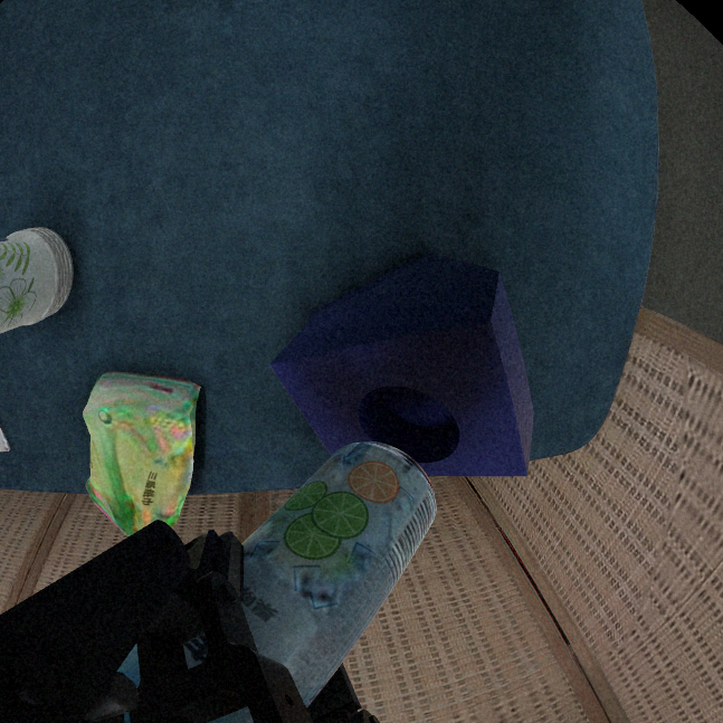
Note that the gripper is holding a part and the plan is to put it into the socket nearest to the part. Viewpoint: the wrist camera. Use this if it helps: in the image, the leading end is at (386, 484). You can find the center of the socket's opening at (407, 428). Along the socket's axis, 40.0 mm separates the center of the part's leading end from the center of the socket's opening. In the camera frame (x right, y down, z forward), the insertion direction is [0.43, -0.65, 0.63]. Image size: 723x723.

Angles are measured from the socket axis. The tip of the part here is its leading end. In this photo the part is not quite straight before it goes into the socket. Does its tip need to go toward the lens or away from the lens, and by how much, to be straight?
Toward the lens, 10°

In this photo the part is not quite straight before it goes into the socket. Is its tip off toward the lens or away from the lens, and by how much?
Away from the lens, 10°

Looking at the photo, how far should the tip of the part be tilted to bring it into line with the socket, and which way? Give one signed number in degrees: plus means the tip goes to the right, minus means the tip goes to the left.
-10°

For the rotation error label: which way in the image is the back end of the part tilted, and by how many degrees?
Left, 10°

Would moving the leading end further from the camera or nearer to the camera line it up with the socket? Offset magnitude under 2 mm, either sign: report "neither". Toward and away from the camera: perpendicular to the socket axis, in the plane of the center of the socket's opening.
Further

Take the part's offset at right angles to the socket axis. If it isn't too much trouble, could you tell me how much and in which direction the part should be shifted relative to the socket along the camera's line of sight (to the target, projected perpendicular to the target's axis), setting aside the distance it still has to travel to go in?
3.9 mm away from the camera

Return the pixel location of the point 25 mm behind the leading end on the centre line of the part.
(358, 520)

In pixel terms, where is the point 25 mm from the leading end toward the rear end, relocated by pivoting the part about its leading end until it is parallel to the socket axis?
(365, 529)

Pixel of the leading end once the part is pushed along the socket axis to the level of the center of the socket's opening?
(412, 425)
